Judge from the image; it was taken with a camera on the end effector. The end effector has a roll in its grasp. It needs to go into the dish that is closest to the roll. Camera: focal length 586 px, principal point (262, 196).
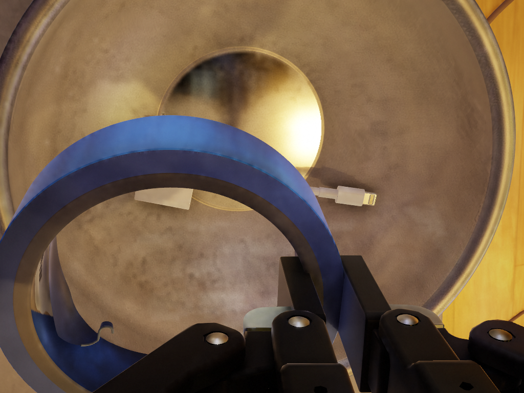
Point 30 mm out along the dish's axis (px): (275, 220)
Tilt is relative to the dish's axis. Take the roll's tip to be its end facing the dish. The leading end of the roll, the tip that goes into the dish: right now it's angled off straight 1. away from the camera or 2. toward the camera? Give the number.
2
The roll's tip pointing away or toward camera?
toward
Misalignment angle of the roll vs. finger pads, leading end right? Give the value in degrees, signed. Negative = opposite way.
-4
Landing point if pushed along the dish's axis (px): (175, 212)
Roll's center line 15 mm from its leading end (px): (174, 292)
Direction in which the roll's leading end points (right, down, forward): [-0.12, -0.46, 0.88]
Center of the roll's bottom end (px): (175, 262)
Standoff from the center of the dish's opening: 39.6 mm
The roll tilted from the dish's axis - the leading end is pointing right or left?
Right
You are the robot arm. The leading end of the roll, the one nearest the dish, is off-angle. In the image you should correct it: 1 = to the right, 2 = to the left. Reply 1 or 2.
2
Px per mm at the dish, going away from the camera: 2.5
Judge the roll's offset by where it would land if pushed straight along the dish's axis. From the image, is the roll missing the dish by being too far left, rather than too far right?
Yes
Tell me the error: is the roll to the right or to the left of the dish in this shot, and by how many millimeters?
To the left, 33.5 millimeters
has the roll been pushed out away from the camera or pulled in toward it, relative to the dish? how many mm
pushed out away from the camera, 3.3 mm
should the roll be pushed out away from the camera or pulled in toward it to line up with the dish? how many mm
pulled in toward the camera, 3.3 mm
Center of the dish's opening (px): (263, 188)
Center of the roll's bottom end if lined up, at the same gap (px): (280, 233)
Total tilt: 6 deg
